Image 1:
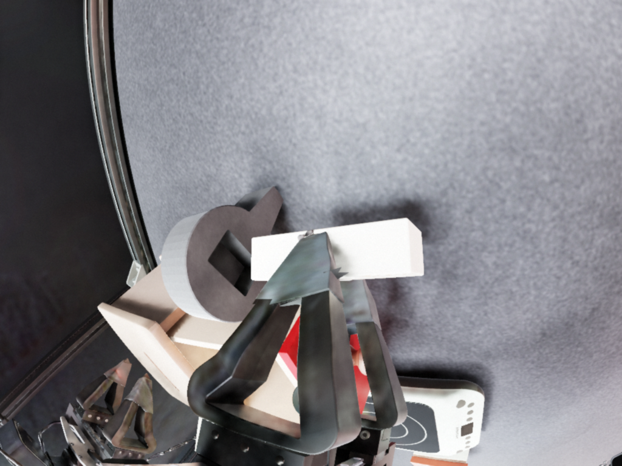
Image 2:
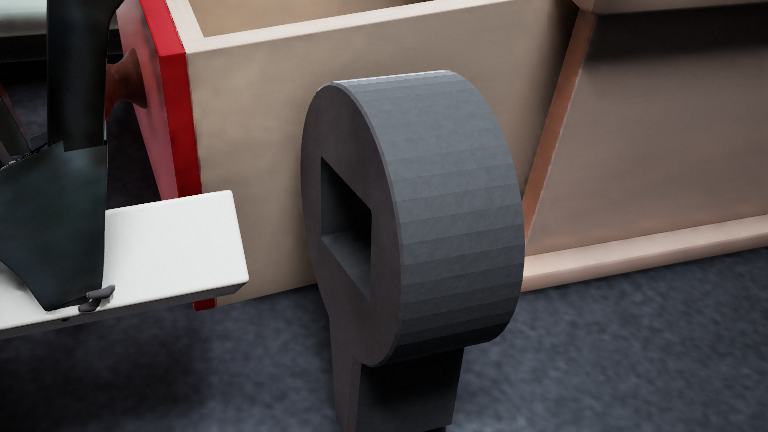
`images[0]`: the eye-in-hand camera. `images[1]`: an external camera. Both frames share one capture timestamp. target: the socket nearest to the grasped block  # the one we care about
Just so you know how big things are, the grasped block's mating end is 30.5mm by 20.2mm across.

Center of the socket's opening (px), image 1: (236, 263)
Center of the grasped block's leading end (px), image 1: (270, 261)
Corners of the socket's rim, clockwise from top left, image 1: (228, 228), (261, 266), (245, 297), (207, 260)
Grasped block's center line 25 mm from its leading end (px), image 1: (313, 258)
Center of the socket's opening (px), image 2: (344, 225)
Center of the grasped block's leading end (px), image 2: (234, 244)
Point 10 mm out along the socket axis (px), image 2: (303, 232)
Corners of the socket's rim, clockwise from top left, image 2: (320, 155), (371, 210), (369, 302), (321, 238)
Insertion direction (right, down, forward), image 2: [0.92, -0.15, 0.36]
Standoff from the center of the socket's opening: 26 mm
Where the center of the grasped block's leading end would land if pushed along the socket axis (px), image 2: (343, 226)
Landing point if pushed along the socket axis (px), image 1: (237, 263)
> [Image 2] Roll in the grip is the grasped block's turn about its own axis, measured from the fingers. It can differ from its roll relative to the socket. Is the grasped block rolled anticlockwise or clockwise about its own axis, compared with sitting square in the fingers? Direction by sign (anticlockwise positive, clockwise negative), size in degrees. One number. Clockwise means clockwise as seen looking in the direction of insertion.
19
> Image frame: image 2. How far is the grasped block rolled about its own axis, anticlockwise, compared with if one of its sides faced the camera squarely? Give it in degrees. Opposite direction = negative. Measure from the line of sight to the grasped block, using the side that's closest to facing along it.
6
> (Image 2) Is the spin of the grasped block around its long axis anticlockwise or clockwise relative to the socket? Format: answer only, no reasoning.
Anticlockwise
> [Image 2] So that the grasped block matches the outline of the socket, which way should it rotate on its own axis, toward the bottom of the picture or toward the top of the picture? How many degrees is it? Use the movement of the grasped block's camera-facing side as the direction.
35 deg down
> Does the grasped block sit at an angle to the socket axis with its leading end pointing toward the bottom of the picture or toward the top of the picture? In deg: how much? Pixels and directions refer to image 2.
1 deg up
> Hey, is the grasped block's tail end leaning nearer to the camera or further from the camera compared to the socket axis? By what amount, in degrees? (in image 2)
5 deg further
